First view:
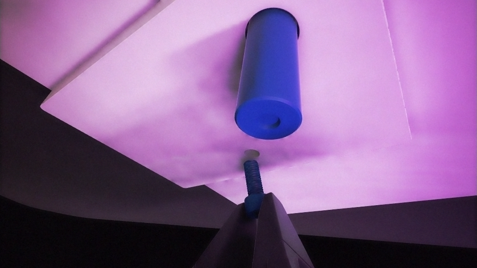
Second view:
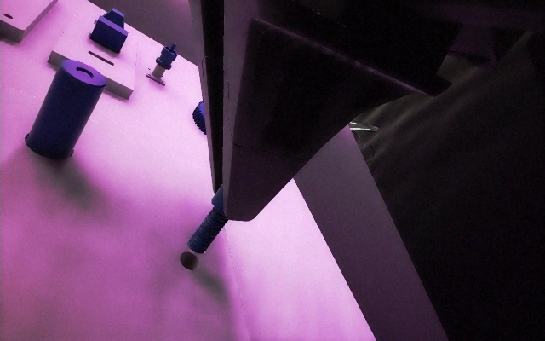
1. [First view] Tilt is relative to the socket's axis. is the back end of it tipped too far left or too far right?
right
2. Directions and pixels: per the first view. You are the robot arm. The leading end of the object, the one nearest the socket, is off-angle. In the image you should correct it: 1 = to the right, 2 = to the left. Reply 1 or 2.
1
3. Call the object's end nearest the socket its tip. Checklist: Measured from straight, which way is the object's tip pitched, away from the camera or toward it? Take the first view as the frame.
The tip is pitched 3° away from the camera.
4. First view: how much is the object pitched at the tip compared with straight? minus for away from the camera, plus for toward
-3°
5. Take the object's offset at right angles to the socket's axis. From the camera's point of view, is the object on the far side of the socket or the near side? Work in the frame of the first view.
The near side
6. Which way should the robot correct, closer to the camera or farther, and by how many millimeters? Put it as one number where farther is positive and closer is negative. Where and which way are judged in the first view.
+2 mm
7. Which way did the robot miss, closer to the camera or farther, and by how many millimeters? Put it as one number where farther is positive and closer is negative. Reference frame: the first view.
-2 mm
